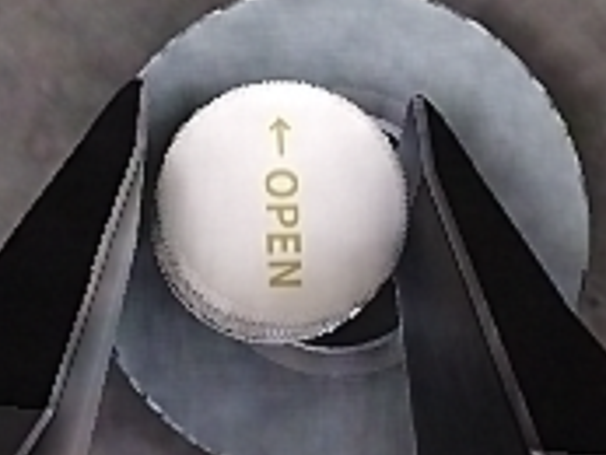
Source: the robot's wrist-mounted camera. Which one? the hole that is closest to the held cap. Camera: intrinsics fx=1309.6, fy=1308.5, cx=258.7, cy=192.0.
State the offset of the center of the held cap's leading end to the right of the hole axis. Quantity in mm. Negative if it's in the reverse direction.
-8.8
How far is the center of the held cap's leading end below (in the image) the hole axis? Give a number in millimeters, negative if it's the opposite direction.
-0.4
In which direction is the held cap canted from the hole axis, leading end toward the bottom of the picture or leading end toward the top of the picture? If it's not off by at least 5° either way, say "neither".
Down
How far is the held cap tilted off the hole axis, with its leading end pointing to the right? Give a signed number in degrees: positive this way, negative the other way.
-5.3
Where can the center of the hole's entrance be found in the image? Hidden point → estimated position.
(336, 231)
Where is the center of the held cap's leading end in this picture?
(271, 226)
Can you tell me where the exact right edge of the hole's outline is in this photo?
(458, 231)
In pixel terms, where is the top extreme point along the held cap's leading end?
(268, 113)
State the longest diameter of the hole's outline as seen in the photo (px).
243
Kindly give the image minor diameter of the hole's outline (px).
240
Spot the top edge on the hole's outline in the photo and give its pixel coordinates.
(336, 110)
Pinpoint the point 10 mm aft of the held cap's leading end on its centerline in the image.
(280, 210)
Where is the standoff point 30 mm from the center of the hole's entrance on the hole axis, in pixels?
(355, 224)
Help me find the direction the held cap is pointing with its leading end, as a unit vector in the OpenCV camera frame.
[-0.10, 0.22, 0.97]
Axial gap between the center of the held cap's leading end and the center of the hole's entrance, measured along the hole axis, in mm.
Can't tell exactly when looking along the axis: roughly 0 to 15 mm. A side view would settle it.
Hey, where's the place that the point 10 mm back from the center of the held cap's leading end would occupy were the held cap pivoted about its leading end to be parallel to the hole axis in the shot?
(272, 224)
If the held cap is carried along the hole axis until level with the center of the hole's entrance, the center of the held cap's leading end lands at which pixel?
(270, 227)
